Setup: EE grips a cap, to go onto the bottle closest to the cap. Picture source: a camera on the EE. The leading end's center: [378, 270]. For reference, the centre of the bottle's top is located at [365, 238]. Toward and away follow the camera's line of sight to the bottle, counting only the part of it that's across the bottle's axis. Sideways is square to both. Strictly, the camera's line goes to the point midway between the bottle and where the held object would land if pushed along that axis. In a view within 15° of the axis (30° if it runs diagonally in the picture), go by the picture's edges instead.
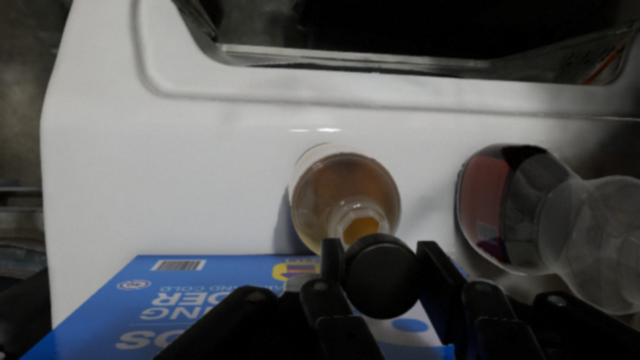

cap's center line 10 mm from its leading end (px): [383, 278]
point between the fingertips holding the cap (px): [377, 260]
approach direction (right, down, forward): [-0.06, -0.15, 0.99]
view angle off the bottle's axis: 19 deg
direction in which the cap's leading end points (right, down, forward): [-0.04, -0.07, 1.00]
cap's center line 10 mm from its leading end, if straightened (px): [383, 280]
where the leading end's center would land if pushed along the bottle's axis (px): [364, 246]
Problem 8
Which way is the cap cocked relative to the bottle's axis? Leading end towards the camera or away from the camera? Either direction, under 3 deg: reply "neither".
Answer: away
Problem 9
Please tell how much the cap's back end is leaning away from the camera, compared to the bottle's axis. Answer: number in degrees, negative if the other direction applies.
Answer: -5
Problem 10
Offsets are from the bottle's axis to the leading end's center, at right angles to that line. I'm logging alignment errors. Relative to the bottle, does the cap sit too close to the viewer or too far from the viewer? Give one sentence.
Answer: It sits too far from the viewer.
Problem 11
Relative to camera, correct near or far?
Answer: Near
